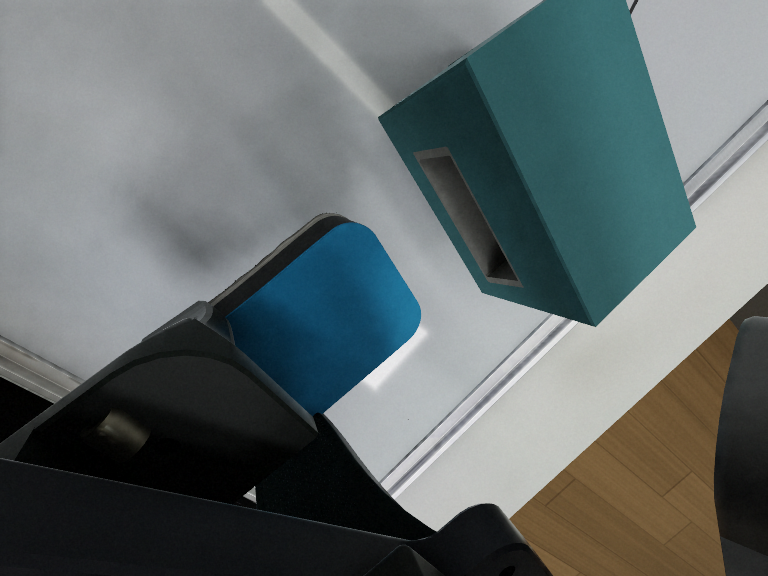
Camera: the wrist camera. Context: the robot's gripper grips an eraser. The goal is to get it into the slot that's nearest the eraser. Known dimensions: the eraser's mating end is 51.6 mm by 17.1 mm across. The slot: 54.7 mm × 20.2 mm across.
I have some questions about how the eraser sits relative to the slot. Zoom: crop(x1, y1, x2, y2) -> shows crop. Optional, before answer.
crop(210, 0, 640, 430)
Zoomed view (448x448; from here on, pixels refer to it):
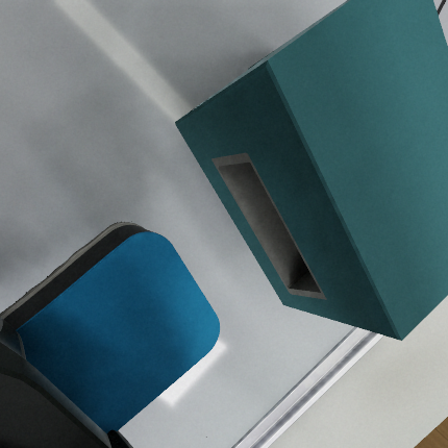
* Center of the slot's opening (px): [270, 231]
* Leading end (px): [185, 273]
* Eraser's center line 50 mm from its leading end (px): [62, 375]
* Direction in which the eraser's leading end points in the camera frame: [0.76, -0.63, 0.17]
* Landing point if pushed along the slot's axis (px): [259, 213]
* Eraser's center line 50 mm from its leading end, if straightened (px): [61, 375]
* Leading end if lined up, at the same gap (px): [198, 291]
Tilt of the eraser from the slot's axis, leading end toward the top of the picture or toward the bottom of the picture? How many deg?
0°
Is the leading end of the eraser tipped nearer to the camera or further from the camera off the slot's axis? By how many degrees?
Nearer, 1°
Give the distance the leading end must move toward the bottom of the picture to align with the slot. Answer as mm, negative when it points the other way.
7.2
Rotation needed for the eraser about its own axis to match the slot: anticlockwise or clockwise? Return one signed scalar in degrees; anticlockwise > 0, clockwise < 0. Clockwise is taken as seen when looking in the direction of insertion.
10
